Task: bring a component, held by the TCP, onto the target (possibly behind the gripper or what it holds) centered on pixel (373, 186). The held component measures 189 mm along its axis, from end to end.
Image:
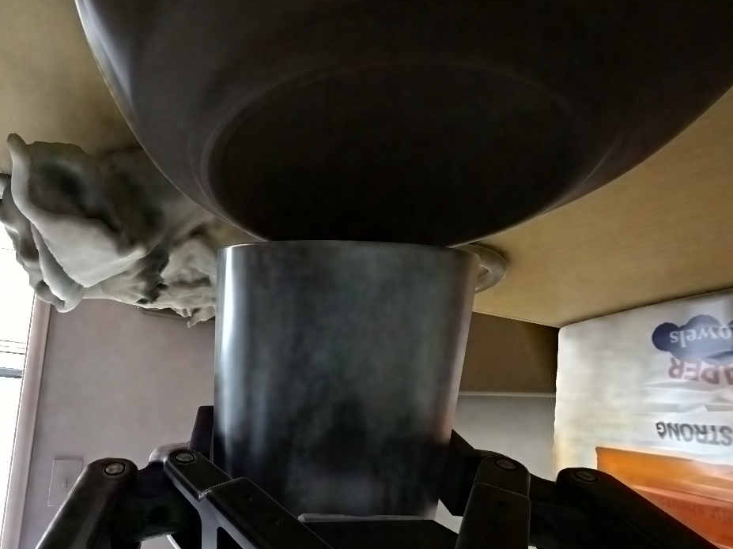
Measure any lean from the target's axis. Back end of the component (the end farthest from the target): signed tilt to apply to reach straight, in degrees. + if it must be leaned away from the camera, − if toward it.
-15°

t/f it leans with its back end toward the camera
false

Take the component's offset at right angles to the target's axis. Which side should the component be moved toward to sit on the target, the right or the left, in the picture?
right

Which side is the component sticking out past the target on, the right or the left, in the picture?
left

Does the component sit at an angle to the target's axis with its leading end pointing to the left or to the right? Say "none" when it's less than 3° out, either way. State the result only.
none

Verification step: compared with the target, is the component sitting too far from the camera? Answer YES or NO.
YES

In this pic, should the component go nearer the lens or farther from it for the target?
Nearer
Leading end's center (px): (339, 256)
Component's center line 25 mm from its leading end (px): (332, 331)
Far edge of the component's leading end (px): (342, 264)
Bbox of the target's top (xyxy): [220, 57, 568, 245]
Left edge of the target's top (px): (224, 191)
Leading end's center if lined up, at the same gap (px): (369, 241)
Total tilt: 15°
